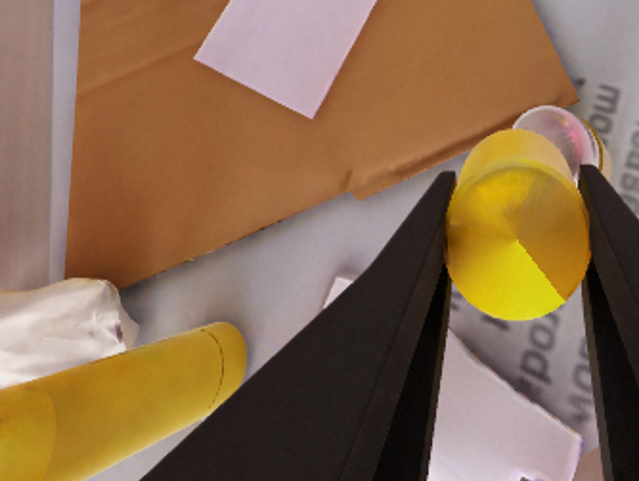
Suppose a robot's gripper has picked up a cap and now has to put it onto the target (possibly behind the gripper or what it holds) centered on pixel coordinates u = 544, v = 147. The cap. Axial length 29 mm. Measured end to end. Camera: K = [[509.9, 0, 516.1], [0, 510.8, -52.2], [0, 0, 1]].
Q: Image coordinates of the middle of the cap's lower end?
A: (515, 188)

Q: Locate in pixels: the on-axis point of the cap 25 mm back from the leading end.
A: (517, 231)

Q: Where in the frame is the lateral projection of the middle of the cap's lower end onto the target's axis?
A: (541, 145)

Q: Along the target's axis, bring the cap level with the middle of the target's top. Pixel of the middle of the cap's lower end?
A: (520, 188)

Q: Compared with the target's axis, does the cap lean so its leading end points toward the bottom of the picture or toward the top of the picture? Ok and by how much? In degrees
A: Up, 16°

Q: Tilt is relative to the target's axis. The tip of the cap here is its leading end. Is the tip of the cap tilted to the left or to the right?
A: The tip is tilted to the left.

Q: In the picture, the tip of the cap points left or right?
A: left

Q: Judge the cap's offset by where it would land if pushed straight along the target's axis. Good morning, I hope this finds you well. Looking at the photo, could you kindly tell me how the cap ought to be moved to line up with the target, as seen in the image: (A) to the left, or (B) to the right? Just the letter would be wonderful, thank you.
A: B

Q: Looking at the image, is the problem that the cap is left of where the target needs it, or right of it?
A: It's left of it.

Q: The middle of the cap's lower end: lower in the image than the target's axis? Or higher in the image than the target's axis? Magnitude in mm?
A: Lower, 8.9 mm

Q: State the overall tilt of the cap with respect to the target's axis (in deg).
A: 20°
